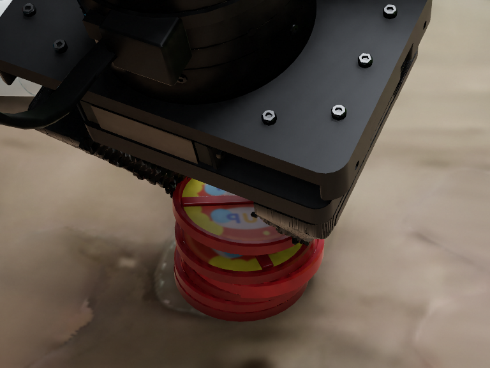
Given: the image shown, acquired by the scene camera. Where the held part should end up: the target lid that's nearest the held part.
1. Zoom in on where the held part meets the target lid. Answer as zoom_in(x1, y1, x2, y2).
zoom_in(140, 88, 420, 368)
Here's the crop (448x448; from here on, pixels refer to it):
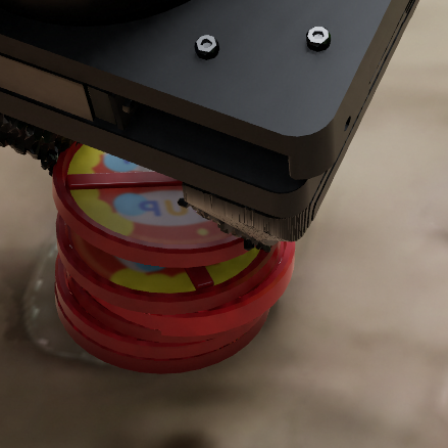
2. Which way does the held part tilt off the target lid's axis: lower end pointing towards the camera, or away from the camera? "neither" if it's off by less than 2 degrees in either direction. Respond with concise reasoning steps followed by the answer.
If it were straight, the held part would be seen about 49° from end-on
It's seen about 52° from end-on
Its top leans 52 - 49 = 3° away from the camera, so its lower end points towards the camera
Final answer: Towards
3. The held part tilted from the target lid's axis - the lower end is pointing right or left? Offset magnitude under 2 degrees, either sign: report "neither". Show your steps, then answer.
Lower end at [166, 191]
10 mm back along its center line: [170, 154]
If it were straight, that would be at [166, 156]
The difference has a component of 4.7 px right
At about 4.67 px/mm, that's 4.7 / 4.67 = 1.0 mm
Its top leans asin(1.0 / 10) = 6° that way, so its lower end points left
Final answer: Left
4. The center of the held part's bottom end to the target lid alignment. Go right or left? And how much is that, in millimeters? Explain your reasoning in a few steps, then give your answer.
Lower end at [166, 191], target lid at [168, 218]
Gap along the axis ≈ 7.8 mm
Pushed straight on, it lands at [166, 217]
Its miss has a component of 1.5 px left
Scale that way ≈ 4.51 px/mm
Offset = 1.5 / 4.51 = 0.3 mm
Final answer: Right, 0.3 mm
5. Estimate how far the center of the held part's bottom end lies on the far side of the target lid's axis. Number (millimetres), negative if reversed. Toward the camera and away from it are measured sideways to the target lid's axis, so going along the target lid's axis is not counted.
0.3
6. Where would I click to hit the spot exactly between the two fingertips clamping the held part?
[175, 179]
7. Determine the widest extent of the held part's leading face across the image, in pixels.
228 px
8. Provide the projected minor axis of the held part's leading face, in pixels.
141 px
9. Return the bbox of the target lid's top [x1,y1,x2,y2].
[55, 147, 281, 300]
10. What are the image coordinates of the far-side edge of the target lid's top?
[167, 146]
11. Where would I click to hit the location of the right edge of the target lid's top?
[282, 217]
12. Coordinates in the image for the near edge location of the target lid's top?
[169, 300]
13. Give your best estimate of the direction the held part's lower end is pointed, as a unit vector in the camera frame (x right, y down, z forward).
[-0.09, 0.80, 0.59]
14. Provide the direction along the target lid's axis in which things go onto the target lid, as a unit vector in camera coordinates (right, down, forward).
[0.01, 0.77, 0.64]
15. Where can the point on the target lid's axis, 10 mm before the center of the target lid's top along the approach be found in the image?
[168, 184]
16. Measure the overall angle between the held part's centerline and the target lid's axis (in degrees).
7 degrees
